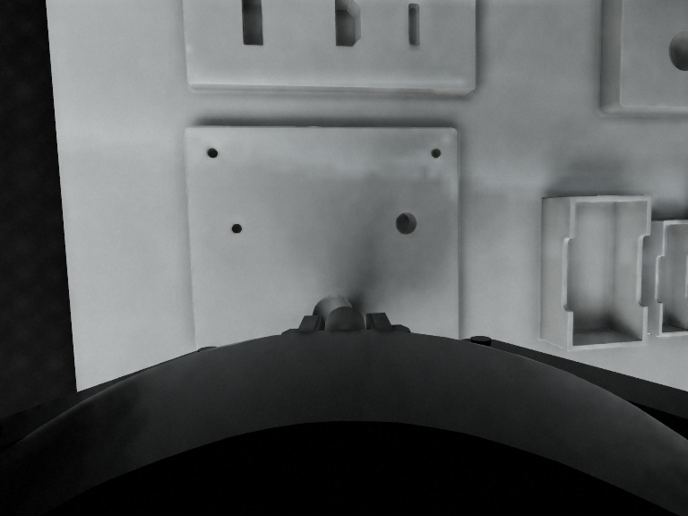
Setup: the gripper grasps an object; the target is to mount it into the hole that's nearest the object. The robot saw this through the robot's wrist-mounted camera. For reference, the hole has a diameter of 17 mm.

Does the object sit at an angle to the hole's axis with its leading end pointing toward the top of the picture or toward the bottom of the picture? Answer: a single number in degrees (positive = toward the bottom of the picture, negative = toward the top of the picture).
-5
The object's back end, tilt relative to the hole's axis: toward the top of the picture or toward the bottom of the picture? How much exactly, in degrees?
down, 5 degrees
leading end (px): [345, 325]
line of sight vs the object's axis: 18 degrees
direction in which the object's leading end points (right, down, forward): [0.00, -0.16, 0.99]
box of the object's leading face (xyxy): [325, 306, 365, 344]
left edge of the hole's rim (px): [312, 316]
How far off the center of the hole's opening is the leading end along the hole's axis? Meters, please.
Hard to tell from nearly end-on: roughly 0.003 to 0.023 m. A side view would help.
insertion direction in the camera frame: [-0.16, -0.08, 0.98]
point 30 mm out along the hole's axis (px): [345, 334]
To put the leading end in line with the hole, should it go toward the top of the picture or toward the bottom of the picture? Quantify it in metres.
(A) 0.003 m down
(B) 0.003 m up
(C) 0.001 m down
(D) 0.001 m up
B
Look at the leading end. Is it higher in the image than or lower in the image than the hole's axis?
lower
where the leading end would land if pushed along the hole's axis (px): [342, 322]
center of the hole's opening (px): [333, 316]
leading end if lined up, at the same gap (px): [335, 319]
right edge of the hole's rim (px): [354, 315]
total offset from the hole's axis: 0.005 m
